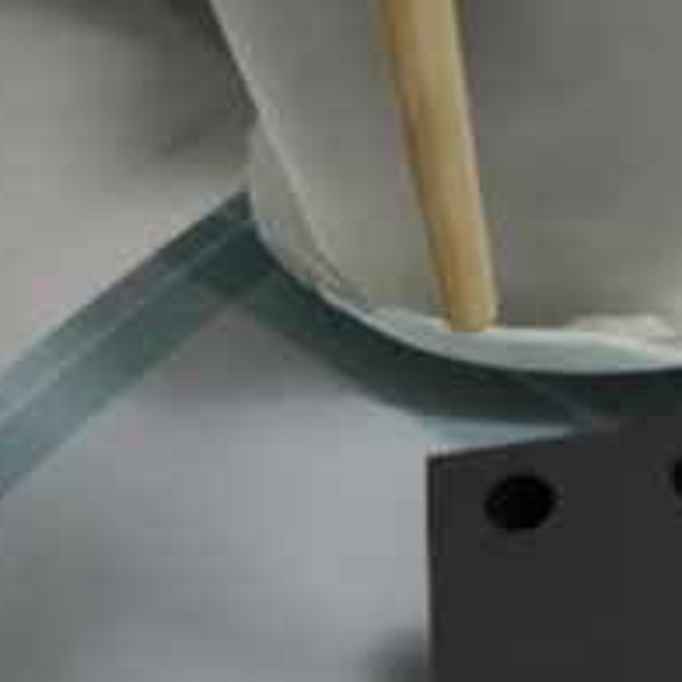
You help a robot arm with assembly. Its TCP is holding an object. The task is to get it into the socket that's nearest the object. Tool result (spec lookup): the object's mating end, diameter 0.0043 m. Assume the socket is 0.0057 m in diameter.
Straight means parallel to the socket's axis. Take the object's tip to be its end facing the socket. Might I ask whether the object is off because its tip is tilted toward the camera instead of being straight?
Yes
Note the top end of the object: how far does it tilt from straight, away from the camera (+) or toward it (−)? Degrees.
12°
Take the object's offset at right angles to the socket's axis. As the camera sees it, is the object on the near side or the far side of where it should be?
the near side
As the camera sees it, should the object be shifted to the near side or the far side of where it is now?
the far side
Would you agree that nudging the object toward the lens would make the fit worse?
Yes
